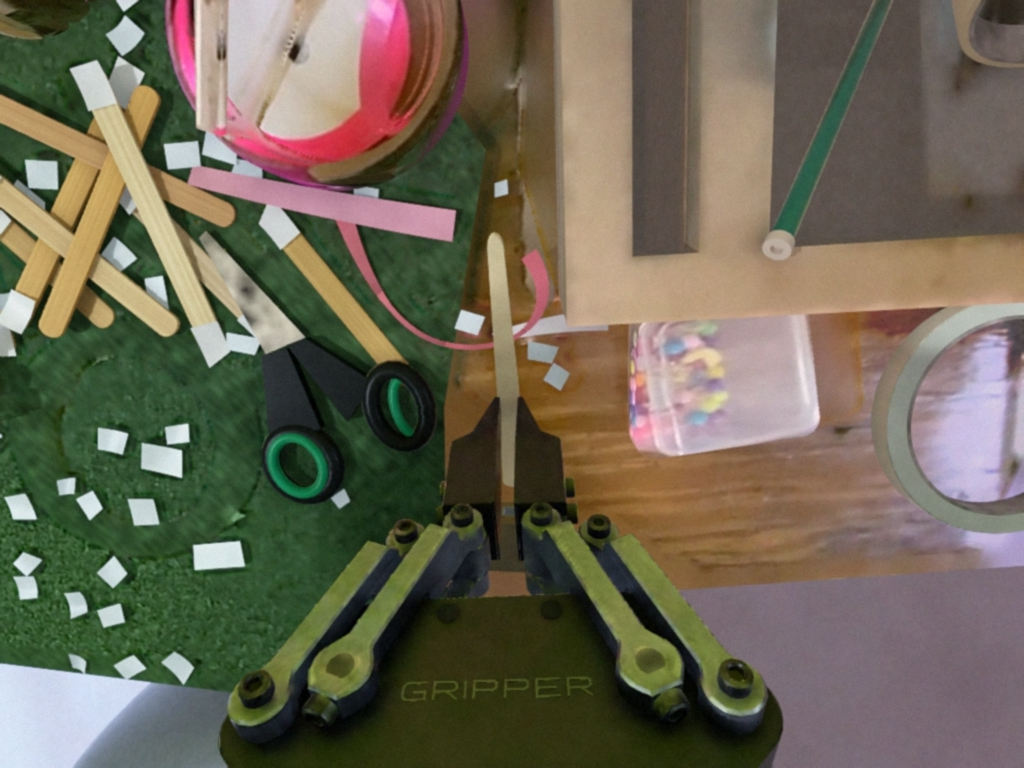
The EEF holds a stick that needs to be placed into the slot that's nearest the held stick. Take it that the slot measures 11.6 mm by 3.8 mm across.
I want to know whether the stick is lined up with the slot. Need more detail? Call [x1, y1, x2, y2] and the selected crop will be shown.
[460, 390, 600, 530]
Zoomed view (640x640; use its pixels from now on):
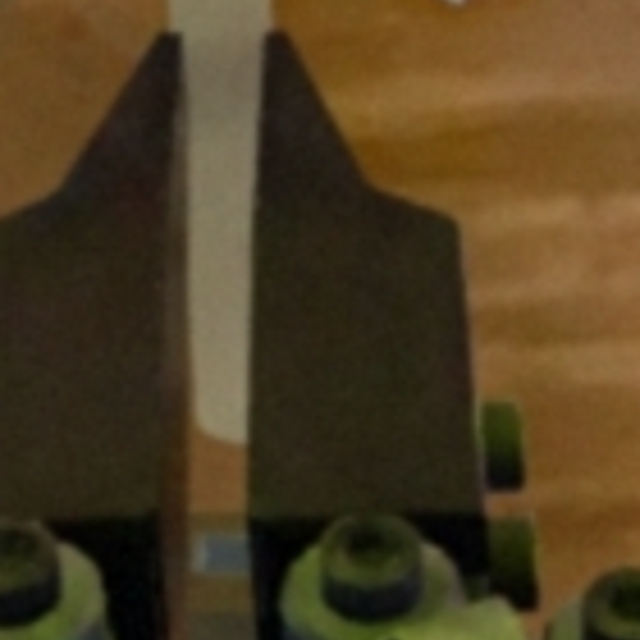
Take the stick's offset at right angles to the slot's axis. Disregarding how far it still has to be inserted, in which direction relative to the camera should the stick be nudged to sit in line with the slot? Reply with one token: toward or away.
toward
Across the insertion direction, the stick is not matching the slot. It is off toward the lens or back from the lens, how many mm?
Back from the lens, 2 mm.
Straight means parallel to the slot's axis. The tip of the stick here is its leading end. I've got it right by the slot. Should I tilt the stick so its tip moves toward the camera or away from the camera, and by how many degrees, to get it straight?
Tip toward the camera, 5°
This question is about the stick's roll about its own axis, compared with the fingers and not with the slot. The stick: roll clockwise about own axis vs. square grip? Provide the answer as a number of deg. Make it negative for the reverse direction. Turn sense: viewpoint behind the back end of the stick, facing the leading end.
0
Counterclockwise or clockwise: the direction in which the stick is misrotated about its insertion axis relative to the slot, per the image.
counterclockwise
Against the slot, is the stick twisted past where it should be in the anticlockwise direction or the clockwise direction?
anticlockwise
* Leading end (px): (256, 436)
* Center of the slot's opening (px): (267, 555)
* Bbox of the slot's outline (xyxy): [198, 536, 335, 575]
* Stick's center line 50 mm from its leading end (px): (221, 29)
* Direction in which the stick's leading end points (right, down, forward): [0.05, 0.70, 0.72]
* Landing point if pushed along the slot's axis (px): (265, 538)
